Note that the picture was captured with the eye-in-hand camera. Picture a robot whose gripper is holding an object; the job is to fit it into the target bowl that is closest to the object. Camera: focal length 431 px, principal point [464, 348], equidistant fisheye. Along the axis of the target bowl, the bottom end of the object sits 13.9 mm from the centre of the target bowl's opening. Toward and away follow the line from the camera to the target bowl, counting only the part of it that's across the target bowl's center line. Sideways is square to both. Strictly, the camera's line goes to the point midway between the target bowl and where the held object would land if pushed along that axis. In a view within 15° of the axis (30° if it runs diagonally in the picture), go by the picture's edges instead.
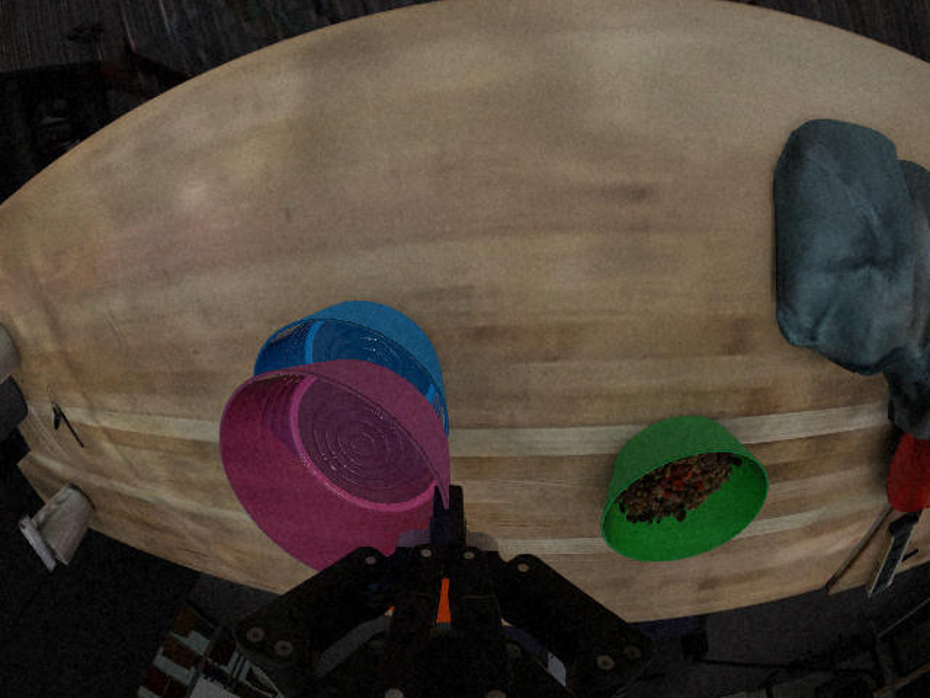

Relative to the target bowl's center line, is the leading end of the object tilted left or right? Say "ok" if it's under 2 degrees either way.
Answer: right

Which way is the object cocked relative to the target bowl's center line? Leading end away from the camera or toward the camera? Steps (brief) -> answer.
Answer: If it were straight, the object would be seen about 48° from end-on
It's seen about 41° from end-on
Its back end leans 48 - 41 = 7° toward the camera, so its leading end points away from the camera
So: away

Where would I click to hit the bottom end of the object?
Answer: [364, 440]

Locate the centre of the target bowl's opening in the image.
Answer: [345, 414]

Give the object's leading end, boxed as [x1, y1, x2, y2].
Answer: [291, 358, 449, 509]

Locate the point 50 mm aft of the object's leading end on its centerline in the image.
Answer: [319, 496]

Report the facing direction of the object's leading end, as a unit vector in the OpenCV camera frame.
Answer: [0.22, -0.33, 0.92]

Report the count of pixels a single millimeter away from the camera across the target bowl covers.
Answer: 1.2

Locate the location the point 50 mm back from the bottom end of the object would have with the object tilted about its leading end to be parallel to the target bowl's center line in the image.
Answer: [333, 513]

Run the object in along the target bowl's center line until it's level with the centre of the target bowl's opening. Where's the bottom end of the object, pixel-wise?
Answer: [372, 424]
